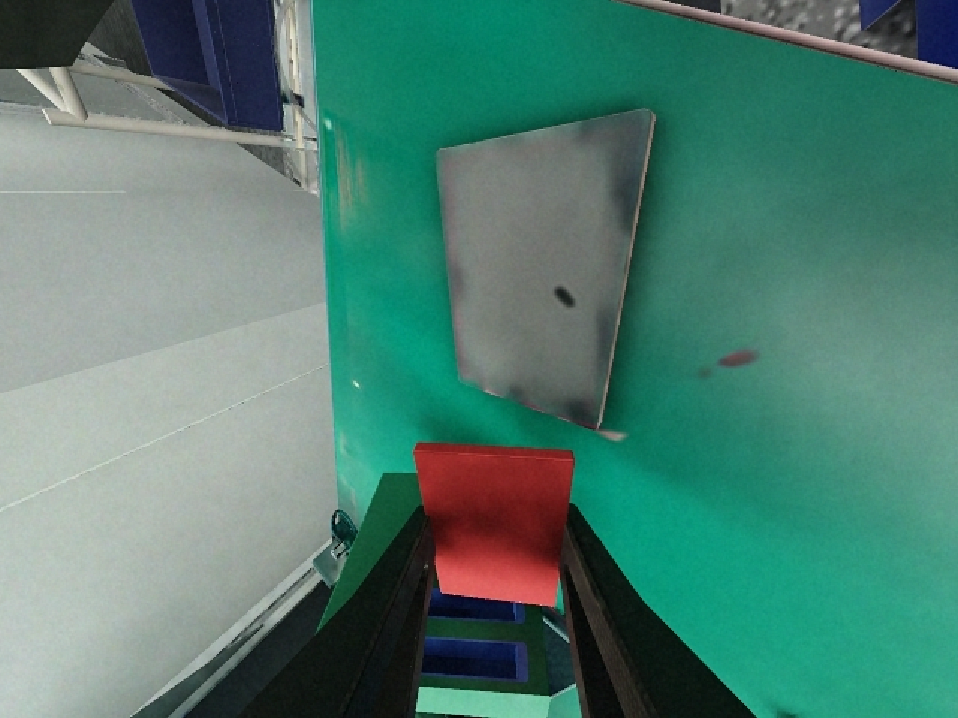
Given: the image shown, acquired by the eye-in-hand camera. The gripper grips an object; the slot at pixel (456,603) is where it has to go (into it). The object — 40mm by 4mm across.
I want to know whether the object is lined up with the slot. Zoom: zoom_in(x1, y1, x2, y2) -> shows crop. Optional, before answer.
zoom_in(340, 358, 700, 718)
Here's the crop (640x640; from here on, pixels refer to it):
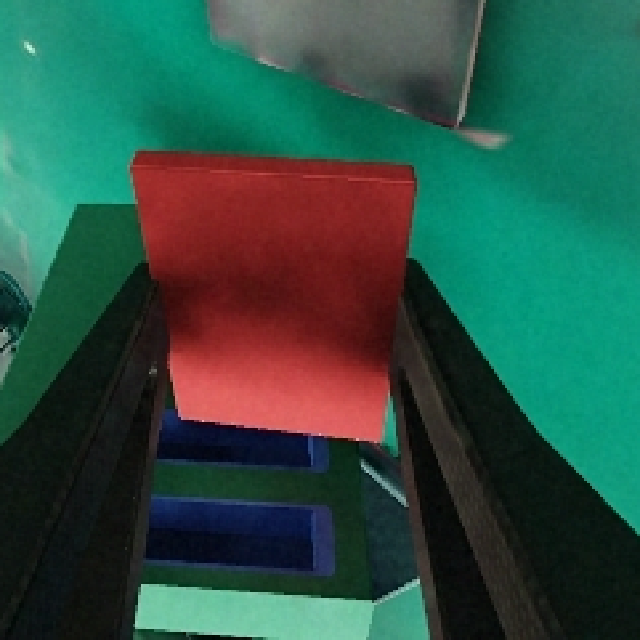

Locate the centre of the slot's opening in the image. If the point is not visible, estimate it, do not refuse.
(207, 437)

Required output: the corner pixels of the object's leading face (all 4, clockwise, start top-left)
(182, 397), (381, 420), (383, 444), (178, 419)

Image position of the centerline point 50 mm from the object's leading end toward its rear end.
(272, 251)

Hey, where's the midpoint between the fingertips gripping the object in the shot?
(276, 280)

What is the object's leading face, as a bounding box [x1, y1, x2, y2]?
[178, 397, 383, 444]

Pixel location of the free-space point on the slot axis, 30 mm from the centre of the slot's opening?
(194, 357)

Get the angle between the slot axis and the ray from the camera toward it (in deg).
23°

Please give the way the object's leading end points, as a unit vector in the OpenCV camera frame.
[0.05, 0.88, 0.46]

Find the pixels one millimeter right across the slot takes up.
4.8

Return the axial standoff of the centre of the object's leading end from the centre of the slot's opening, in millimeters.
11.1 mm

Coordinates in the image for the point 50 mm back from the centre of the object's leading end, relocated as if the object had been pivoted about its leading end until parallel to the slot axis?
(274, 256)

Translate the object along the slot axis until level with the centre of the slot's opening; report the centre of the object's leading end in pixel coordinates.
(279, 447)

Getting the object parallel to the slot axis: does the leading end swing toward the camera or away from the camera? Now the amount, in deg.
Away, 1°

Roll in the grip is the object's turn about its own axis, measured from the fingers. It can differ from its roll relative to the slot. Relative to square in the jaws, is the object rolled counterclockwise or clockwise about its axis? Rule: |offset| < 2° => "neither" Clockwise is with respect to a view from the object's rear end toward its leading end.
Clockwise

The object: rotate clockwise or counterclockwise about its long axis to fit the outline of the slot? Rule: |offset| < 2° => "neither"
Counterclockwise

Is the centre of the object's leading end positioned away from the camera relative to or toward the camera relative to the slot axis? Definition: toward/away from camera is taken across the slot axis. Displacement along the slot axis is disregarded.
Toward
